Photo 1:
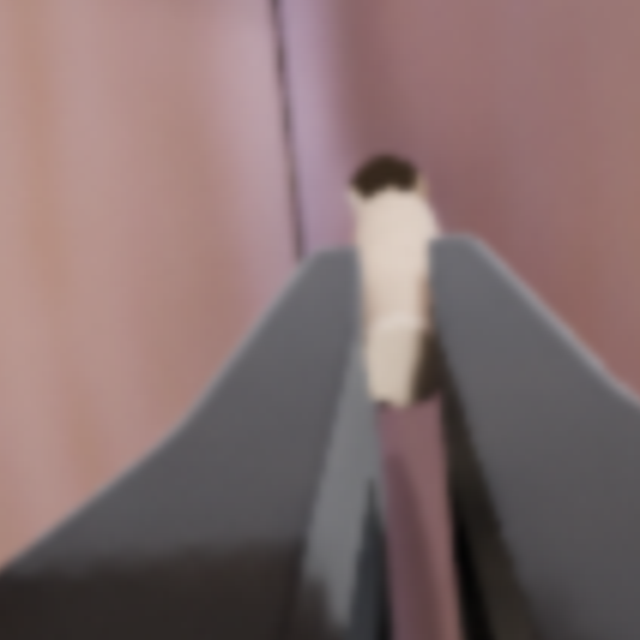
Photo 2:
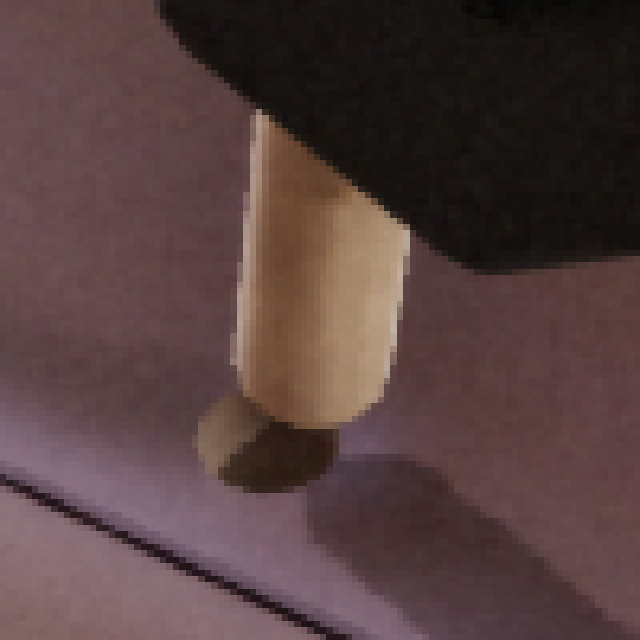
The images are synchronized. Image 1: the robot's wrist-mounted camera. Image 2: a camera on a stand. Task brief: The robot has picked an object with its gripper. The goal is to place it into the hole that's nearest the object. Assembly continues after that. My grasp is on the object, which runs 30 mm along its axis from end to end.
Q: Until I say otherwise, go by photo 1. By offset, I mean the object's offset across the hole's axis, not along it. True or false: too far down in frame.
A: True
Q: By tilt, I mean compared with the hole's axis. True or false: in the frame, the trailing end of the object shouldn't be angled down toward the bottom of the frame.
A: True
